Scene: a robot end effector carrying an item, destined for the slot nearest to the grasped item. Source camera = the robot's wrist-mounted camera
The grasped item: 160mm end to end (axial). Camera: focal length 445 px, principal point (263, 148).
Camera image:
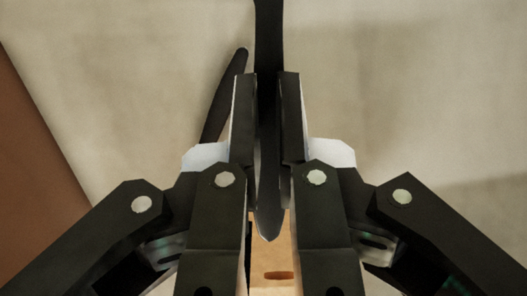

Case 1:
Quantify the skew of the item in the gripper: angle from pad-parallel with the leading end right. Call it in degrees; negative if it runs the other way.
0

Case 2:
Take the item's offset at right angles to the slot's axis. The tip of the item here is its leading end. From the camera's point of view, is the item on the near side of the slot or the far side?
The near side.

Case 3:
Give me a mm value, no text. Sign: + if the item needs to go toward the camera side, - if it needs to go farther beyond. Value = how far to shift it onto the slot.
-8.0

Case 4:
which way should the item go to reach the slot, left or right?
right

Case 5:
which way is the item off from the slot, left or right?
left

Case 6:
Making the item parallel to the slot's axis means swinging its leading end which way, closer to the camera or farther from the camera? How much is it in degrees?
0°

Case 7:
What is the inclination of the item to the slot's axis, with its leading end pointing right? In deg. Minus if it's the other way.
-1

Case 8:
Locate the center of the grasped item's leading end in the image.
(269, 239)

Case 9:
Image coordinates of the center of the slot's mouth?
(280, 275)

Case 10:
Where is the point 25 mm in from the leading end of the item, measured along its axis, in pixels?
(268, 190)

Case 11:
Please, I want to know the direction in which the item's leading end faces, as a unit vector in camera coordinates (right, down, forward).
[0.02, 0.84, 0.55]

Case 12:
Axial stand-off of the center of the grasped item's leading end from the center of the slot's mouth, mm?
30.5 mm

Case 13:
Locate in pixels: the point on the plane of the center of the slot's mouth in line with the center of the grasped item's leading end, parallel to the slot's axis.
(271, 290)
